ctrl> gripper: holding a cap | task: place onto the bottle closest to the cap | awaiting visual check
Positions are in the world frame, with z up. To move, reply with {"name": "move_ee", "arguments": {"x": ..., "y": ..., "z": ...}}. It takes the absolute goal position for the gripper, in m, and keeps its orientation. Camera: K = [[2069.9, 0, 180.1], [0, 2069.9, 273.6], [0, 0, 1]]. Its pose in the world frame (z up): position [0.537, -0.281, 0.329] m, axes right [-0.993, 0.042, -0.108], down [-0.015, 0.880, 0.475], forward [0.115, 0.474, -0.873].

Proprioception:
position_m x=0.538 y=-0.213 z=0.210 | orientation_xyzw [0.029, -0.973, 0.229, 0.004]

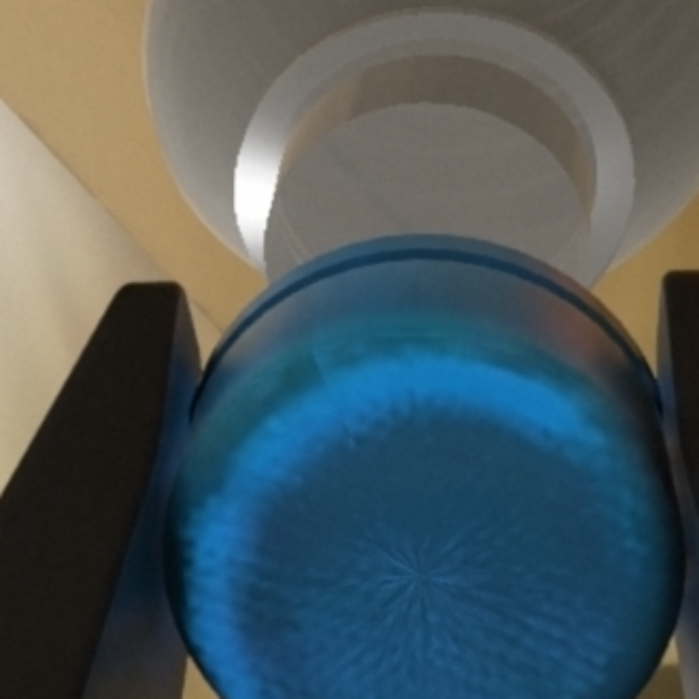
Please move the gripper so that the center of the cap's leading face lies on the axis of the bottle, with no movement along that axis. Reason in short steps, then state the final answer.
Now at x=0.538 y=-0.213 z=0.210
Move by x=0.000 y=0.002 z=0.000
x: 0.538 + 0.000 = 0.538
y: -0.213 + 0.002 = -0.211
z: 0.210 + 0.000 = 0.210
Answer: {"name": "move_ee", "arguments": {"x": 0.538, "y": -0.211, "z": 0.210}}

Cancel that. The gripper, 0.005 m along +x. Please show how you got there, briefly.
Now at x=0.538 y=-0.213 z=0.210
Move by x=0.005 y=0.000 z=0.000
x: 0.538 + 0.005 = 0.543
y: -0.213 + 0.000 = -0.213
z: 0.210 + 0.000 = 0.210
Answer: {"name": "move_ee", "arguments": {"x": 0.543, "y": -0.213, "z": 0.210}}
